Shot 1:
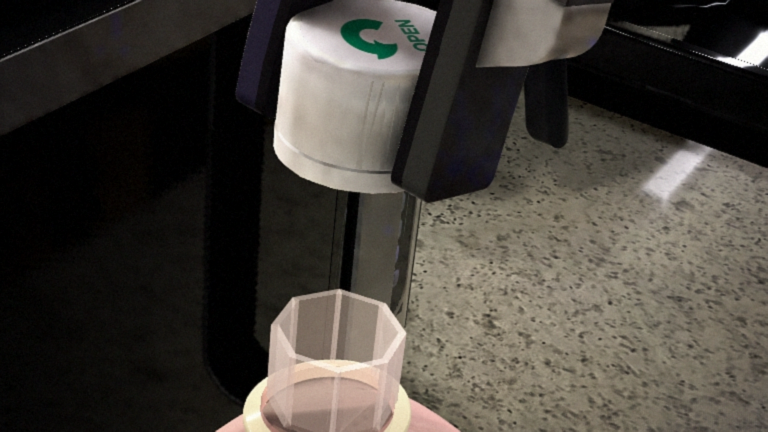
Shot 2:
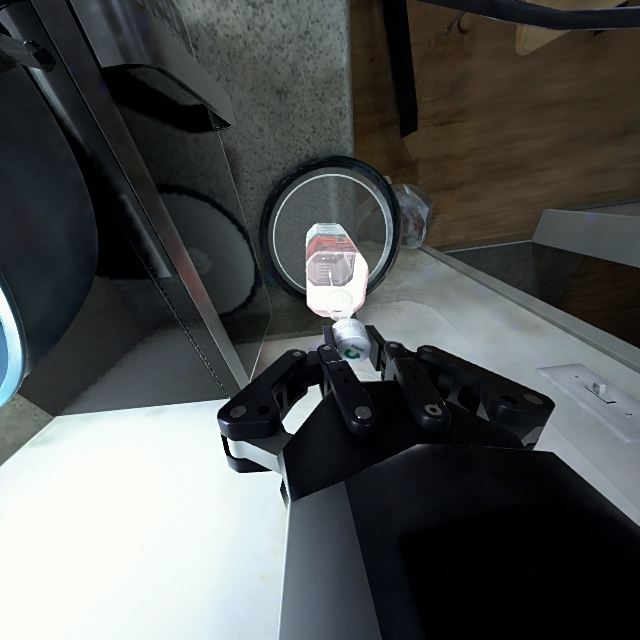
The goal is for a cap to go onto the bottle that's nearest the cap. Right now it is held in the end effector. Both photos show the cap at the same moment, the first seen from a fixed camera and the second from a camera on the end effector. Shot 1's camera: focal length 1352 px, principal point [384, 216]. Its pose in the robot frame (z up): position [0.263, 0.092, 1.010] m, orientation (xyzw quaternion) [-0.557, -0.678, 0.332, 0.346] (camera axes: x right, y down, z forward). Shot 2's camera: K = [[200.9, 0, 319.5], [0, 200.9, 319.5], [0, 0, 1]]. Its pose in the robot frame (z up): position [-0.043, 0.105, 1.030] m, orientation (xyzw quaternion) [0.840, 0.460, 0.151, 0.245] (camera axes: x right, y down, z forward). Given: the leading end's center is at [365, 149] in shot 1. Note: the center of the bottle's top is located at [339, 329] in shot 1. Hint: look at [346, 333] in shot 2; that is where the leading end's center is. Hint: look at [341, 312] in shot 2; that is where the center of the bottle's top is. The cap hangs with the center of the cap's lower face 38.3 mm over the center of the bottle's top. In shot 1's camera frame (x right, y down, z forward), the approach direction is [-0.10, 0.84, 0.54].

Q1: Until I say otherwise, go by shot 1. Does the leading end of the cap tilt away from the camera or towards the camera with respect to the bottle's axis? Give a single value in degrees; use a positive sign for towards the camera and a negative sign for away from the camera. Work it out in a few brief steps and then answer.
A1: If it were straight, the cap would be seen about 60° from end-on
It's seen about 59° from end-on
Its tail end leans 60 - 59 = 1° towards the camera, so its leading end points away from the camera
So: -1
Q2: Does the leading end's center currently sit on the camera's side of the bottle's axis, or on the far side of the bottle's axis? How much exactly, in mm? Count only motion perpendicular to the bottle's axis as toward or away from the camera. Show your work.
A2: Shot 1: leading end at [365, 149], bottle at [339, 329]
Shot 2: leading end at [346, 333], bottle at [341, 312]
Let g be the gap along the axis, d the offset away from shot 1's camera, and s the offset to the right in shot 1
s ≈ 1.3 mm
In shot 1 it looks 31.3 mm out along the axis: 0.79 g + 0.61 d = 31.3
In shot 2 it looks 18.6 mm out along the axis: 0.53 g - 0.77 d - 0.34 s = 18.6
Solving: g = 38.3 mm, d = 1.7 mm
So: 1.7 mm to the far side
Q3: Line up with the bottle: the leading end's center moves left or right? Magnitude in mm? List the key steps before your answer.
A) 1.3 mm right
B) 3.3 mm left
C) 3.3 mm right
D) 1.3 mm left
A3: Leading end at [365, 149], bottle at [339, 329]
Gap along the axis ≈ 38.3 mm
Pushed straight on, it lands at [346, 324]
Its miss has a component of 6.8 px right
Scale that way ≈ 5.3 px/mm
Offset = 6.8 / 5.3 = 1.3 mm
So: D
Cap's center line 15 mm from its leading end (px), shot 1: [373, 73]
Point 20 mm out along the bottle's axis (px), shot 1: [348, 241]
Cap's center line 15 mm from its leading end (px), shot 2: [349, 344]
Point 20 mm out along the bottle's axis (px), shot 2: [343, 323]
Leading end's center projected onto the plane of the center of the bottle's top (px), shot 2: [341, 310]
